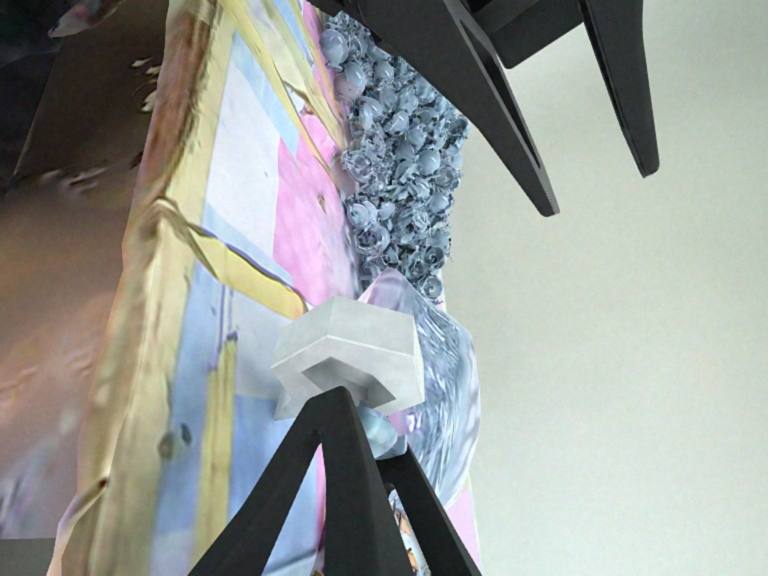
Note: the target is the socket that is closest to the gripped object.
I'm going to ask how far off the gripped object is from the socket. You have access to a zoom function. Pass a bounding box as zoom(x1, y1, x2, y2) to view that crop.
zoom(260, 270, 500, 510)
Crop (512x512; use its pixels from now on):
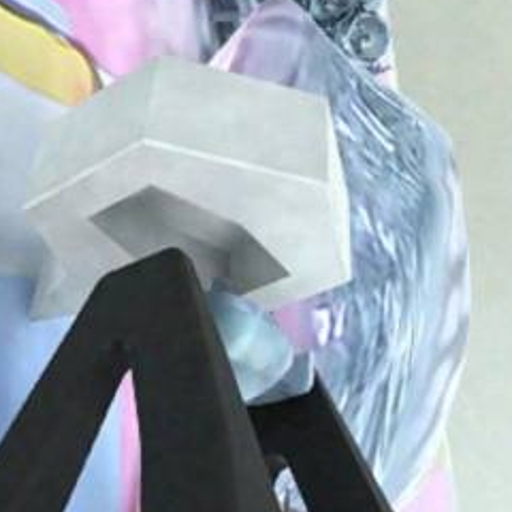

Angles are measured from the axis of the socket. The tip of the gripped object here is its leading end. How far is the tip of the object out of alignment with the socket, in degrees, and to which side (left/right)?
2 degrees, right

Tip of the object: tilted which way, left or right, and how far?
2° to the right

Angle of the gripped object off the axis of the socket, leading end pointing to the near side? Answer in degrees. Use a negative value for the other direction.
-2

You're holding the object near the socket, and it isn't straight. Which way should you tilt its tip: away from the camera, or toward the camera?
toward

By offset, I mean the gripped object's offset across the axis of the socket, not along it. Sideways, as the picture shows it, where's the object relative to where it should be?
Too far right

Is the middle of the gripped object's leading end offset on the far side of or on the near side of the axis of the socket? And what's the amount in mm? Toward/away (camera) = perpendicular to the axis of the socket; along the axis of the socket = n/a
near side, 2.4 mm
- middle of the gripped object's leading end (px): (220,282)
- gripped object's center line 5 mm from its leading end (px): (216,310)
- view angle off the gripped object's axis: 59°
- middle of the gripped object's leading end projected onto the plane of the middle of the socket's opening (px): (224,243)
